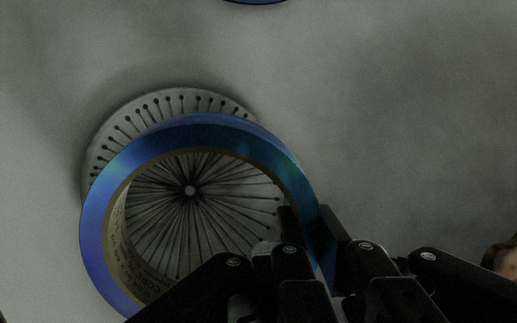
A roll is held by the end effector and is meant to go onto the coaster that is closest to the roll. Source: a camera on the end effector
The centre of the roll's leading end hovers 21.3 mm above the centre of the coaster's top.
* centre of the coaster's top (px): (185, 190)
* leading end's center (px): (207, 216)
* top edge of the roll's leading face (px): (204, 111)
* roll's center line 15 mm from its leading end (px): (205, 231)
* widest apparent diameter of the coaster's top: 205 px
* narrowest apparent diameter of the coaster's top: 198 px
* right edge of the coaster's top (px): (285, 187)
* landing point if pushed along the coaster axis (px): (208, 204)
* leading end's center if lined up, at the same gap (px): (181, 200)
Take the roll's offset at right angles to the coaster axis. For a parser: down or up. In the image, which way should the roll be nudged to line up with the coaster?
up
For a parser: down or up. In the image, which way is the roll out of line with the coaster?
down
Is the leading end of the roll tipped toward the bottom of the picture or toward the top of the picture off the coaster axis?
up
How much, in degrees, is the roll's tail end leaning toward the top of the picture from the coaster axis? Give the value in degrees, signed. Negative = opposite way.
-9
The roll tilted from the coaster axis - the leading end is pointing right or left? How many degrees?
2 deg right
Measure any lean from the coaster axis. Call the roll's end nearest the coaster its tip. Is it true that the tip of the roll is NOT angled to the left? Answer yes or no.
yes
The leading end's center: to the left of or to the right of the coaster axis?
right
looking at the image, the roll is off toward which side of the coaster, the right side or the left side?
the right side
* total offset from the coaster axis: 14 mm
